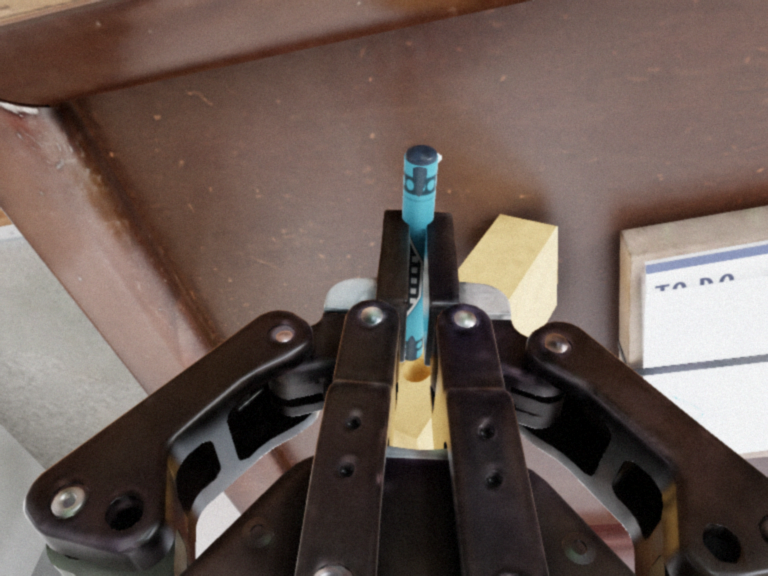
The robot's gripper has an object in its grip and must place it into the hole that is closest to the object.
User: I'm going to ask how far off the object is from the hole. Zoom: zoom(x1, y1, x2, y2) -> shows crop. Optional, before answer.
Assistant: zoom(370, 310, 480, 420)
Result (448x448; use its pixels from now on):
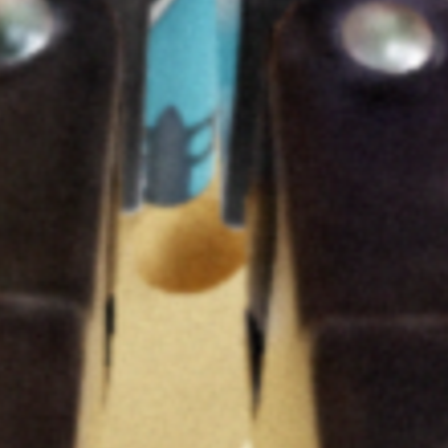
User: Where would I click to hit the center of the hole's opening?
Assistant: (189, 244)
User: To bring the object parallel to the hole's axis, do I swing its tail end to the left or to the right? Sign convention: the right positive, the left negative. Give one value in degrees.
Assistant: -10.3
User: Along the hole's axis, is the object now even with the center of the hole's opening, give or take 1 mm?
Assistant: No
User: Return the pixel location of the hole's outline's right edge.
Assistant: (251, 231)
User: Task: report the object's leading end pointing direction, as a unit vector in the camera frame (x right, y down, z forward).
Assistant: [-0.01, 0.72, 0.69]
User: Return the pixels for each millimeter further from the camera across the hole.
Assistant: 9.6
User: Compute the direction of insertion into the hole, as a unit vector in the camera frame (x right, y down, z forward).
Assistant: [0.18, 0.73, 0.66]
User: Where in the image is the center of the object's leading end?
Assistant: (162, 182)
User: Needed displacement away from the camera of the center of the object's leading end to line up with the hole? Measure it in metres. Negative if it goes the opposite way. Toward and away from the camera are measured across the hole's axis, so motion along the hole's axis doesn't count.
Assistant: -0.0039
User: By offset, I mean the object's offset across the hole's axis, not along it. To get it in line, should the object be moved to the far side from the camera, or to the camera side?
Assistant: To the camera side, 3.9 mm.
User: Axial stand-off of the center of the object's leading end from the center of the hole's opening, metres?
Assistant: 0.0036 m
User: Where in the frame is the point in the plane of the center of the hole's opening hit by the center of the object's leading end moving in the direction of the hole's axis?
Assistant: (169, 211)
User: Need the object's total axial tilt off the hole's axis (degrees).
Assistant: 10.8°
